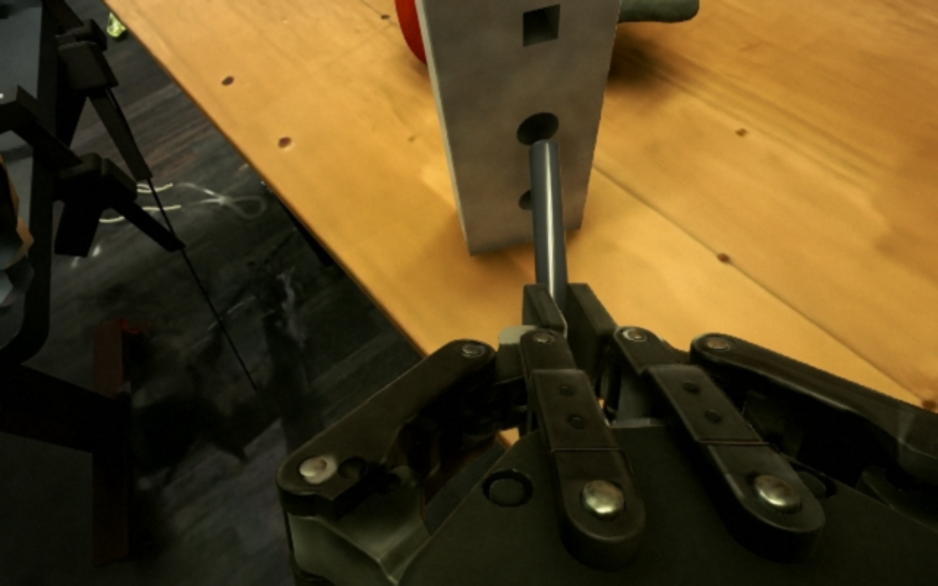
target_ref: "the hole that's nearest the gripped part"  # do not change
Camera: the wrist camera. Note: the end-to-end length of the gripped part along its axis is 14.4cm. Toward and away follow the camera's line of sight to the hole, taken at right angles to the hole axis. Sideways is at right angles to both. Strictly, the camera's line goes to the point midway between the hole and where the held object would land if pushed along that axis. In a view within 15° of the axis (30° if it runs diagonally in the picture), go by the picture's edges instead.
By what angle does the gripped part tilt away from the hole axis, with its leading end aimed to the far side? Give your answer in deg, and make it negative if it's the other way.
-9
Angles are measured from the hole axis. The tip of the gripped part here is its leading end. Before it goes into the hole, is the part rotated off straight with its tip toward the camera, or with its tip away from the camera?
It's rotated with its tip toward the camera.
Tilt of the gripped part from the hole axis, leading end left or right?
Right
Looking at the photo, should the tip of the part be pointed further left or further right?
It should be pointed further left.
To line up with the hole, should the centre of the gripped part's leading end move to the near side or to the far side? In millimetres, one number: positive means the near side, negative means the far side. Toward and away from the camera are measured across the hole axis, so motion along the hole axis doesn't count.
-4
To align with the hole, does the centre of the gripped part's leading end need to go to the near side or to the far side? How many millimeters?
Far side, 4 mm
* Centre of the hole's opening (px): [537, 129]
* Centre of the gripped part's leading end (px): [544, 144]
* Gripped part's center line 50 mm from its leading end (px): [552, 271]
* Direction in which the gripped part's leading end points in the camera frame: [-0.02, -0.97, 0.25]
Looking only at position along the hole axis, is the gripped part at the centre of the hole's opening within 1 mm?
No
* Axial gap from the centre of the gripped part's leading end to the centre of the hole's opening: 11 mm
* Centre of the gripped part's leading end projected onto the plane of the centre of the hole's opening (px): [535, 123]
